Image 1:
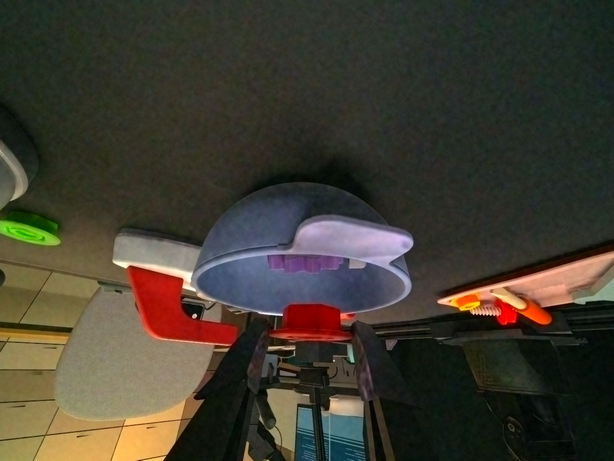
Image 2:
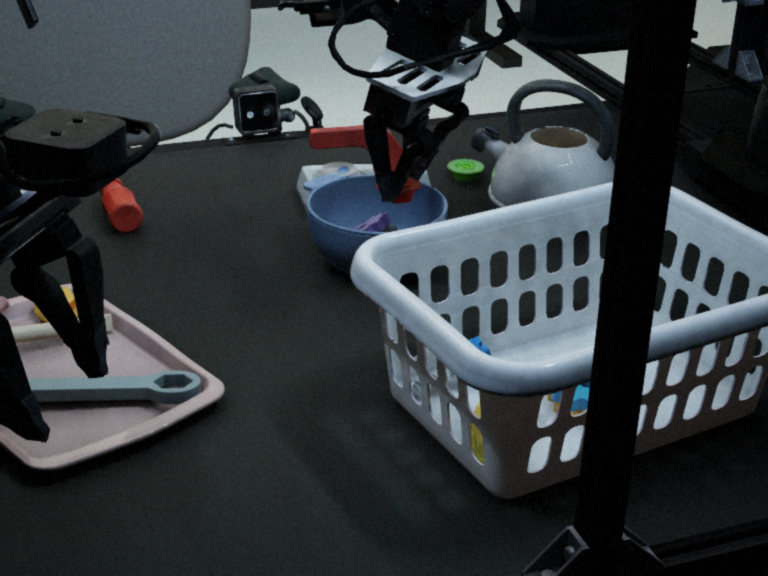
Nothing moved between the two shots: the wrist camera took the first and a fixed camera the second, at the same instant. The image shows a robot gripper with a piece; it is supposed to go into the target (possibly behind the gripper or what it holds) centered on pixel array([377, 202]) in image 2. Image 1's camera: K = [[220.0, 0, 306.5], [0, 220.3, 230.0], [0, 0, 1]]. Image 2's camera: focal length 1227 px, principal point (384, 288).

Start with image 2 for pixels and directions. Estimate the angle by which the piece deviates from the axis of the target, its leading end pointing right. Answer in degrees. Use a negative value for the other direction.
1
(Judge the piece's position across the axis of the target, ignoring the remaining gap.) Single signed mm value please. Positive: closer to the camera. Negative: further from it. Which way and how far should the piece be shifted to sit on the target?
-15.2
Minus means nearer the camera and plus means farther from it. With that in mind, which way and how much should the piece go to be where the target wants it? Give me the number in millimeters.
+15.2 mm
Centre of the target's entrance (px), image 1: (301, 295)
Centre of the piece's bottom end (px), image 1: (310, 309)
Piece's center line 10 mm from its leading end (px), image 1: (310, 332)
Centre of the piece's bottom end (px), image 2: (398, 197)
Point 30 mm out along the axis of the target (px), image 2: (378, 169)
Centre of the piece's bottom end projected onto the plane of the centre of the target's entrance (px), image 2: (398, 210)
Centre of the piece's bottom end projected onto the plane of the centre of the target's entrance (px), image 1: (311, 283)
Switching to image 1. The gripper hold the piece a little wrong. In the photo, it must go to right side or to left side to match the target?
Left side
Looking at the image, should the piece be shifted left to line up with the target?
Yes
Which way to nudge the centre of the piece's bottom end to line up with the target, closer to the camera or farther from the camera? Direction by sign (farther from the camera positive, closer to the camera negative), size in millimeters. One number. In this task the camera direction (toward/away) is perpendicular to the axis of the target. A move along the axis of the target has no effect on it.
22.4
